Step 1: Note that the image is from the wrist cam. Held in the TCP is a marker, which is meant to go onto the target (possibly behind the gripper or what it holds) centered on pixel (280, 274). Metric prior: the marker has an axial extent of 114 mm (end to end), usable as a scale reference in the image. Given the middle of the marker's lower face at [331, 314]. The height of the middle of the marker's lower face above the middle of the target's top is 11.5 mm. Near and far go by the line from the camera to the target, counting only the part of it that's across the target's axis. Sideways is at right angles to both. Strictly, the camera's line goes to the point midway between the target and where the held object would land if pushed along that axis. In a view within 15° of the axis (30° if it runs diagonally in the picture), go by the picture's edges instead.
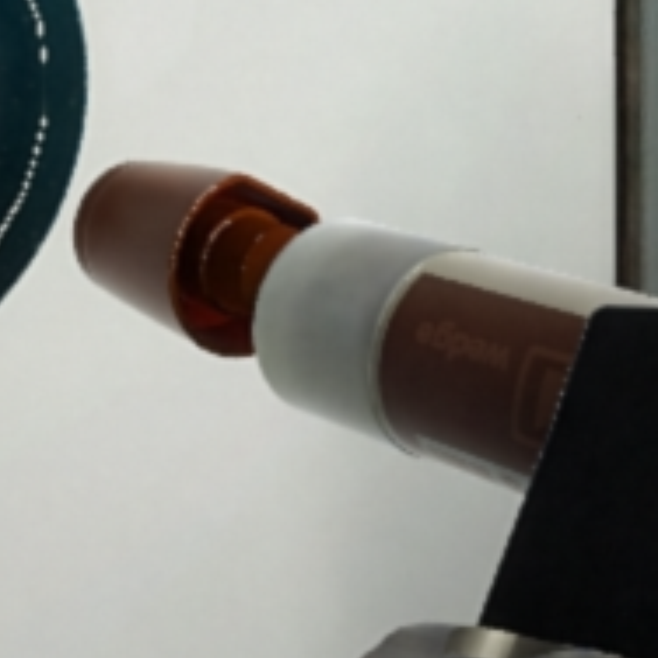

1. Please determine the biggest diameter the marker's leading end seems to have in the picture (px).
200 px

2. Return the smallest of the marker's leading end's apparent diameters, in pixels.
149 px

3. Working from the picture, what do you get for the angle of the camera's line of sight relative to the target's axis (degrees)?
37°

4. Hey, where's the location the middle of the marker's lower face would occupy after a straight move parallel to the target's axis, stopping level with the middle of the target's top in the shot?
[259, 290]

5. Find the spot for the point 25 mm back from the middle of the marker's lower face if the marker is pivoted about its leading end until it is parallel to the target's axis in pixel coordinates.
[518, 377]

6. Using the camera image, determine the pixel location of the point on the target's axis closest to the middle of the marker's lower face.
[352, 296]

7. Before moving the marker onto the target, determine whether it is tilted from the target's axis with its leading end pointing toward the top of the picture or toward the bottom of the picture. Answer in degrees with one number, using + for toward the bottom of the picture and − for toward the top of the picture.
0

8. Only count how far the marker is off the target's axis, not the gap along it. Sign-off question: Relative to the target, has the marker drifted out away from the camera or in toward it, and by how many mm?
In toward the camera, 1.7 mm

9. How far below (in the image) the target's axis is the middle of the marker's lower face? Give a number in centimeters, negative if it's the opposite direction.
0.21

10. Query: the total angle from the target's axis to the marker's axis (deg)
1°
